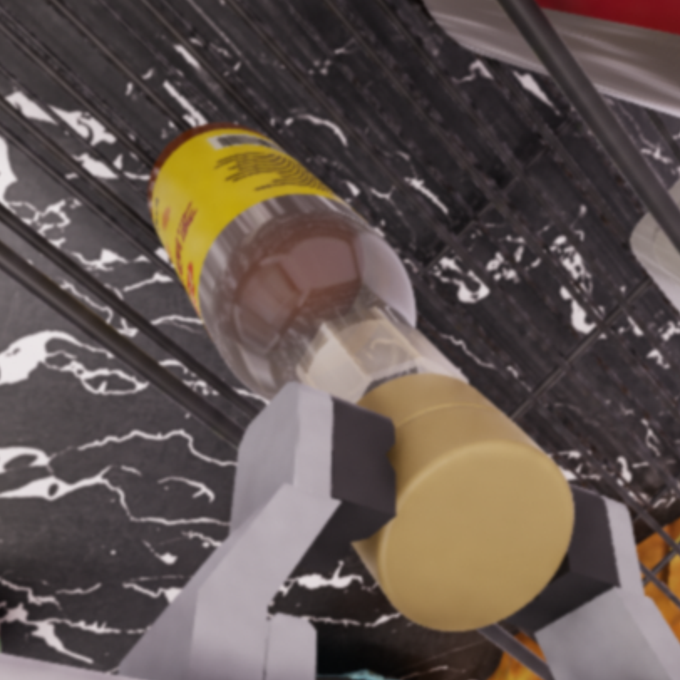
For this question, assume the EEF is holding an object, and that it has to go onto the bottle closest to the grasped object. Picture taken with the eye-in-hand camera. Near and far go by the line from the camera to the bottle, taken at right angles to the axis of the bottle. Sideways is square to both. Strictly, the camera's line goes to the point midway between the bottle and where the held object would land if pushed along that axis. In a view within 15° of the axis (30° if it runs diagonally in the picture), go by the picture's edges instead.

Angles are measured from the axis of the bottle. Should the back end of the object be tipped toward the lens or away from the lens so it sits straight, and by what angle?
Away from the lens, 3°

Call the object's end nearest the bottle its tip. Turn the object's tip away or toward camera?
toward

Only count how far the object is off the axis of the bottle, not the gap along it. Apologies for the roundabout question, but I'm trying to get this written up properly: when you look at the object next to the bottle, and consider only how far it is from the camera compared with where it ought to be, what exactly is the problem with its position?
It's too far from the camera

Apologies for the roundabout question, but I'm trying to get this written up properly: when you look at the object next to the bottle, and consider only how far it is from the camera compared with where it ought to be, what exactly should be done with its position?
Move it closer to the camera
